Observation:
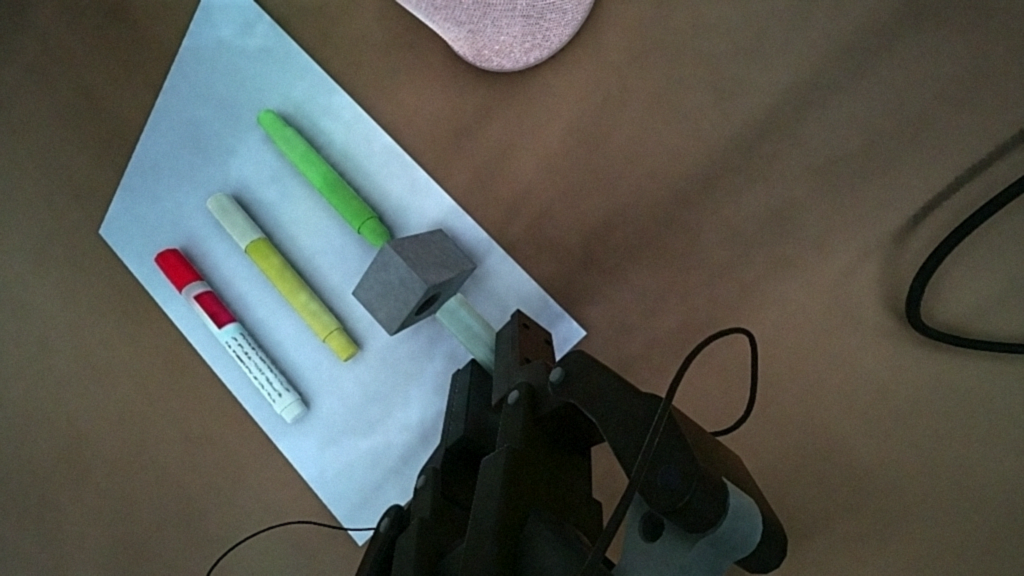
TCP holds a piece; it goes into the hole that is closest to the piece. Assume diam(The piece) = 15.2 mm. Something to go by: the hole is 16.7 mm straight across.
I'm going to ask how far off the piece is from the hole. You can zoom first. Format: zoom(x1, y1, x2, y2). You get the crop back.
zoom(390, 230, 530, 370)
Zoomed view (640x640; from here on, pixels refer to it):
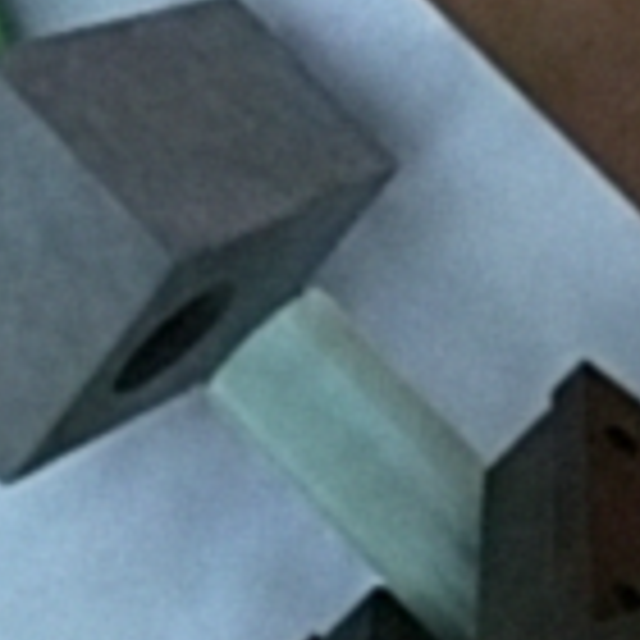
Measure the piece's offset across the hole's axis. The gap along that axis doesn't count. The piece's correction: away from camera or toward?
Away from the camera.
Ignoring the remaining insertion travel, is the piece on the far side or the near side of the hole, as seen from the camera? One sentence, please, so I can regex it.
It is on the near side.
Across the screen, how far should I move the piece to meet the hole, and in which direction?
6.0 mm to the left
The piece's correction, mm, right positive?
-6.0 mm
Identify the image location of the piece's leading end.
(263, 342)
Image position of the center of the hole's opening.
(176, 337)
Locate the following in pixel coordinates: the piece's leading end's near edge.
(254, 331)
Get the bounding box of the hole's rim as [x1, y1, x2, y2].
[112, 280, 237, 394]
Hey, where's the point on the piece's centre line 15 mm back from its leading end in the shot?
(369, 452)
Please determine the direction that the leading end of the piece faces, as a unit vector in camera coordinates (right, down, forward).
[-0.70, -0.71, 0.09]
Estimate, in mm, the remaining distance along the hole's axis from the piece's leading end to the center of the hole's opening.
8.5 mm
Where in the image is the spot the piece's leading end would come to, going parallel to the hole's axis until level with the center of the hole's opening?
(204, 280)
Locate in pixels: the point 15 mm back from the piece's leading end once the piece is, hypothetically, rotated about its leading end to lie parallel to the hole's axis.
(368, 452)
